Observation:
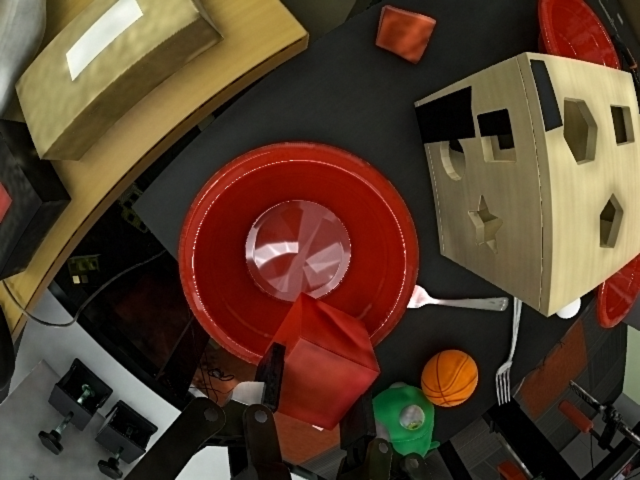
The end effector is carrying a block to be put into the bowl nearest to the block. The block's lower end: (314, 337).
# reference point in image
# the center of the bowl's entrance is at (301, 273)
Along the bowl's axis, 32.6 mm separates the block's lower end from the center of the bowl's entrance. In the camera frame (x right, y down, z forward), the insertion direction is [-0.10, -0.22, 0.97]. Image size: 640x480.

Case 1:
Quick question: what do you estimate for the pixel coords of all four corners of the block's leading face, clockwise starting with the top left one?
(300, 290), (364, 321), (325, 375), (264, 350)
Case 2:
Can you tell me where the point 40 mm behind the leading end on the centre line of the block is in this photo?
(322, 377)
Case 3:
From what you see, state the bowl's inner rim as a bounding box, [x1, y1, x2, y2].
[194, 164, 404, 360]
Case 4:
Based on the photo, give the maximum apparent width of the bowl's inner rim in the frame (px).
209 px
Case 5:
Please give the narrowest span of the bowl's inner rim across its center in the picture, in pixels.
197 px
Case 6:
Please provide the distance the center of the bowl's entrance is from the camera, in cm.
20.2 cm
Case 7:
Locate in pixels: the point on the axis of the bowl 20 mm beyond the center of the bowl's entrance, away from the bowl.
(302, 283)
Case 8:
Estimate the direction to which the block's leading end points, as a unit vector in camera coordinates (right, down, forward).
[-0.12, -0.22, 0.97]
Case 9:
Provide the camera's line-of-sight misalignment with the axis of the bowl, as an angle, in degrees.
19°
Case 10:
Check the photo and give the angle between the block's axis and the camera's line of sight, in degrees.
32°
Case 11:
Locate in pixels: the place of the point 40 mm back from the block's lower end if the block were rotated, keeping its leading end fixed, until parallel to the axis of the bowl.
(321, 377)
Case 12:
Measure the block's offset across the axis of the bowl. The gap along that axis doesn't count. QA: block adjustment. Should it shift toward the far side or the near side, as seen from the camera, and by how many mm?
Near side, 31.8 mm
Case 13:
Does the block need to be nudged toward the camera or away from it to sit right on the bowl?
Toward it
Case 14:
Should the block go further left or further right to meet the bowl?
left
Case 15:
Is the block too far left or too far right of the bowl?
right
